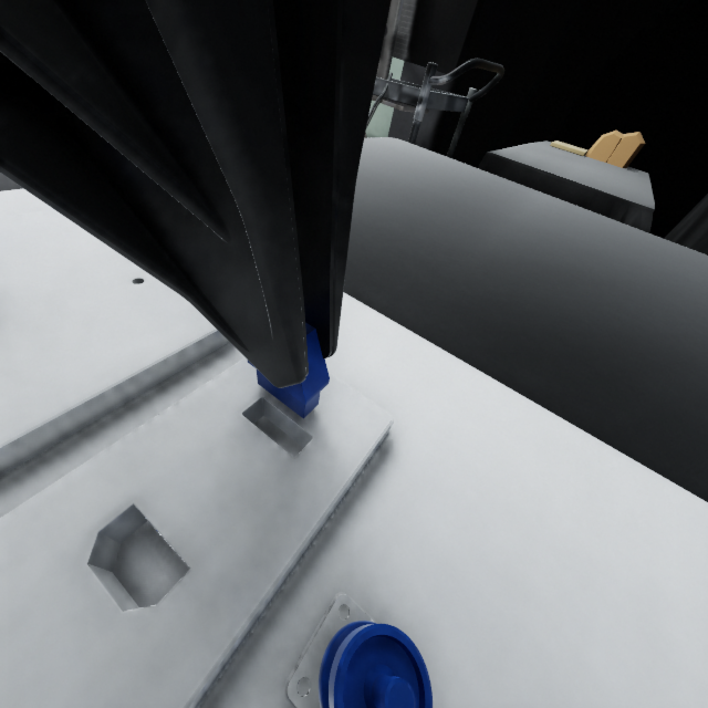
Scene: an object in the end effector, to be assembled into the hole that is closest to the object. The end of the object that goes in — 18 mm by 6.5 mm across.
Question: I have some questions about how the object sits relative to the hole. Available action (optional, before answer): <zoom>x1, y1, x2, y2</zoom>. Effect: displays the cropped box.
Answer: <zoom>170, 320, 360, 510</zoom>
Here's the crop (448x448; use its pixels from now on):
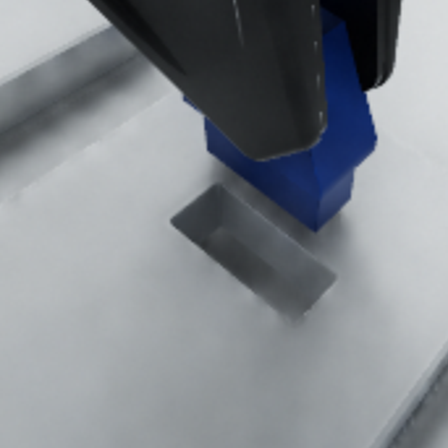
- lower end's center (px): (278, 174)
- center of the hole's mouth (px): (253, 248)
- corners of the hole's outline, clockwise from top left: (167, 221), (217, 181), (339, 276), (293, 325)
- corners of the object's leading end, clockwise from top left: (206, 150), (245, 121), (351, 198), (315, 233)
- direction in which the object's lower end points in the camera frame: [-0.17, 0.69, 0.71]
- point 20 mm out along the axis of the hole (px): (252, 142)
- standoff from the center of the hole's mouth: 0.0016 m
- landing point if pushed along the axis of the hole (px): (278, 181)
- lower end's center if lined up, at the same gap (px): (253, 241)
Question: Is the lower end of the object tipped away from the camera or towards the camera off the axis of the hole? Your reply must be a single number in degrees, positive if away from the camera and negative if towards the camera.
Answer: -1
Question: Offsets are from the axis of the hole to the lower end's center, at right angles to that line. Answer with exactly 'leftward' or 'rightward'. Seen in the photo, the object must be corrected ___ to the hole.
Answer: leftward
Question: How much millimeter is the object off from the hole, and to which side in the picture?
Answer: 2.7 mm to the right
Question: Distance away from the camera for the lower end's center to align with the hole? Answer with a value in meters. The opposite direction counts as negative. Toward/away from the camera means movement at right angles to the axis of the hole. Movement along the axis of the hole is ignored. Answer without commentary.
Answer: -0.0093
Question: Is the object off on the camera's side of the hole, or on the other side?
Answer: the other side
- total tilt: 1°
